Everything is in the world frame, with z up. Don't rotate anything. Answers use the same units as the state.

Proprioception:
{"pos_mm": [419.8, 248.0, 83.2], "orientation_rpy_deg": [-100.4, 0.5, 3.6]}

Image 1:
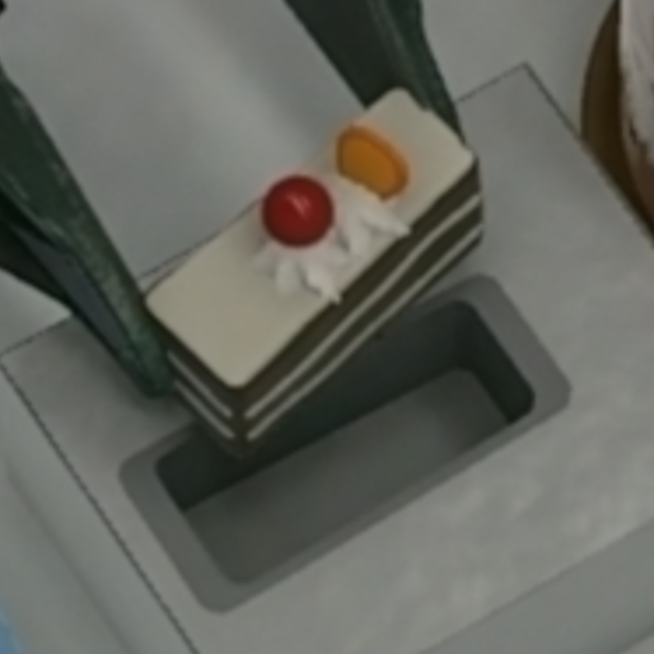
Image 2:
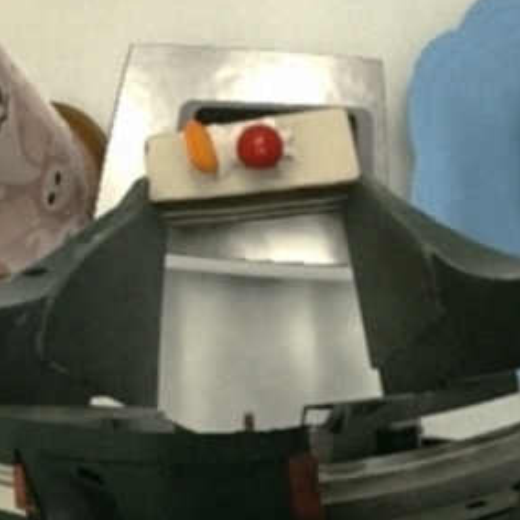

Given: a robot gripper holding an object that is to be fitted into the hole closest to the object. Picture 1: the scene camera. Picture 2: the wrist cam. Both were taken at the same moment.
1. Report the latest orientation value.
[-100.4, 0.5, 3.6]

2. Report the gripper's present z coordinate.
83.2 mm

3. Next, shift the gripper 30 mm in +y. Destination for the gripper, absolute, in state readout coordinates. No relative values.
[419.8, 278.0, 83.2]
